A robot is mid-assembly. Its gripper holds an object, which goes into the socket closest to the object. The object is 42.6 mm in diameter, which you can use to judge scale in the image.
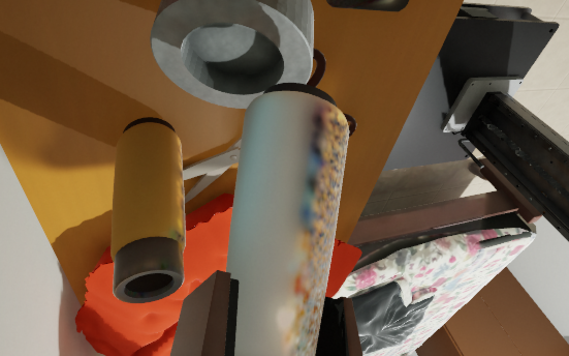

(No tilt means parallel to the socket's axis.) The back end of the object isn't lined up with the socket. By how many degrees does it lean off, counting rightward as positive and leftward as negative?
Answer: -4°

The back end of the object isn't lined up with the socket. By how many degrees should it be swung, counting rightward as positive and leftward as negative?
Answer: +4°

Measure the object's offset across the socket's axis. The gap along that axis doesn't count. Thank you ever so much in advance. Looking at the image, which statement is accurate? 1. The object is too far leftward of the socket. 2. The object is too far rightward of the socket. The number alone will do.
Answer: 2

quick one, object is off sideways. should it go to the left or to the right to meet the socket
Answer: to the left

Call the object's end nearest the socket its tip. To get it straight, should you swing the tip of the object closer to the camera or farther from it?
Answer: farther

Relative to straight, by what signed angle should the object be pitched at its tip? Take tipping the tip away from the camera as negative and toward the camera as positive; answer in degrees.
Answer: -5°
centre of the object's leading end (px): (299, 104)
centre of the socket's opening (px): (233, 63)
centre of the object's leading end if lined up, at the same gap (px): (226, 101)
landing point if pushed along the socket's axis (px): (301, 65)
